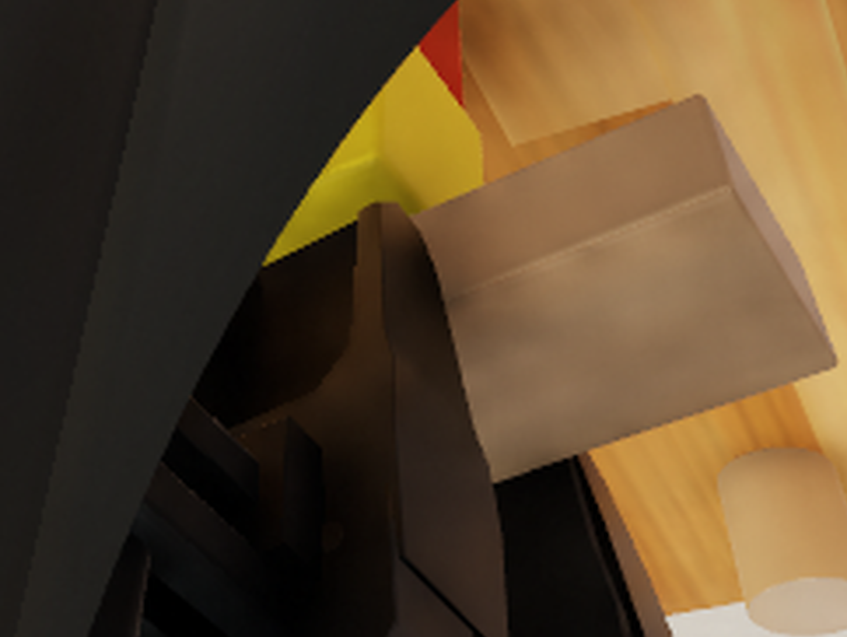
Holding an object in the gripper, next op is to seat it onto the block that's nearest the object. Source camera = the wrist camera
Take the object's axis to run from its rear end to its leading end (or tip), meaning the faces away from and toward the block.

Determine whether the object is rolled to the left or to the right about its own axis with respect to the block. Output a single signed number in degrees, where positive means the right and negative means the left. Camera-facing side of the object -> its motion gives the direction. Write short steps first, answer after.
Across its leading end, its midline runs from [110, 434] to [753, 178]
Matched to the block, that would run from [106, 431] to [756, 183]
So it's rolled about 1° to the left
=> -1

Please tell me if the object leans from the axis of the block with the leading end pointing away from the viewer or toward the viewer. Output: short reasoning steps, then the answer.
If it were straight, the object would be seen about 55° from end-on
It's seen about 50° from end-on
Its rear end leans 55 - 50 = 5° toward the viewer, so its leading end points away from the viewer
=> Away

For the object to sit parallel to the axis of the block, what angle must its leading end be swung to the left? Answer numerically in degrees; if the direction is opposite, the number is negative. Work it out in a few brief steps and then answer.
Leading end at [400, 319]
10 mm back along its center line: [400, 390]
If it were straight, that would be at [399, 395]
The difference has a component of 0.6 px to the right
At about 8.82 px/mm, that's 0.6 / 8.82 = 0.1 mm
Its rear end leans asin(0.1 / 10) = 1° that way, so its leading end points to the left
=> -1

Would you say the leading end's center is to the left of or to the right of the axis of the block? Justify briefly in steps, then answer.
Leading end at [400, 319], block at [333, 268]
Gap along the axis ≈ 5.6 mm
Pushed straight on, it lands at [400, 280]
Its miss has a component of 67.9 px to the right
Scale that way ≈ 7.99 px/mm
Offset = 67.9 / 7.99 = 8.5 mm
=> Right

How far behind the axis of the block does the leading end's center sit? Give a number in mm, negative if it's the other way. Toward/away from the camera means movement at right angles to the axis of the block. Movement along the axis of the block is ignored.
1.8
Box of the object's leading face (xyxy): [39, 87, 801, 492]
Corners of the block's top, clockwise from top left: [164, 237], [375, 154], [496, 299], [297, 364]
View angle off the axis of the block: 53°
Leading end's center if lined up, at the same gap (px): [330, 306]
